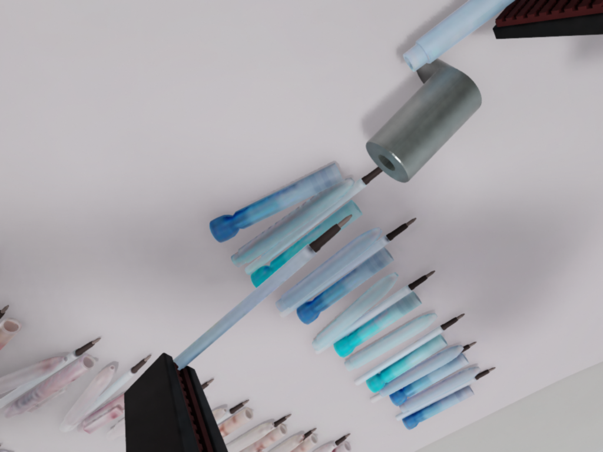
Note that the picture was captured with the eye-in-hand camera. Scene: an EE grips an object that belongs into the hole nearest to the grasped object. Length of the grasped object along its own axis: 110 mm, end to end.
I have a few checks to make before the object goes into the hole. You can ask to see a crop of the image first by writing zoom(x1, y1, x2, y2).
zoom(280, 150, 420, 290)
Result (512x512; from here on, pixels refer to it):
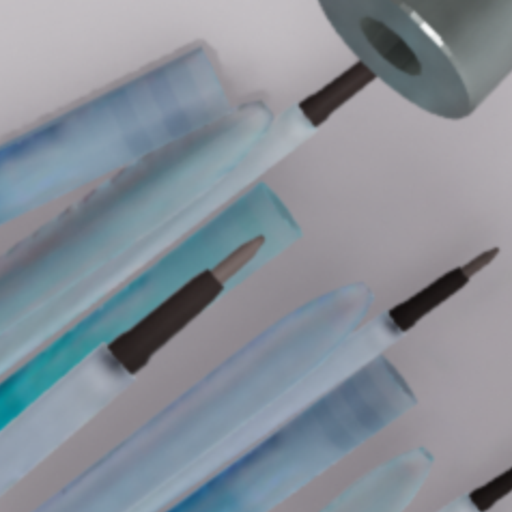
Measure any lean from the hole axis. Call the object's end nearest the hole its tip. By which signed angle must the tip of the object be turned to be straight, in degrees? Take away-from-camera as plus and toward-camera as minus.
+7°
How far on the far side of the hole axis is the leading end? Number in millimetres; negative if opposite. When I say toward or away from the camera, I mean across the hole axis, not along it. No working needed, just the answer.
-0.3
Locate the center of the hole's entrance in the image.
[390, 46]
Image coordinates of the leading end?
[264, 236]
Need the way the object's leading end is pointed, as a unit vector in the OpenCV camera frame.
[0.75, -0.65, -0.07]
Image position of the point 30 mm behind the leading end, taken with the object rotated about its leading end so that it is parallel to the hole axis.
[73, 433]
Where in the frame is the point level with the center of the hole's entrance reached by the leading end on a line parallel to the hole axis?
[421, 74]
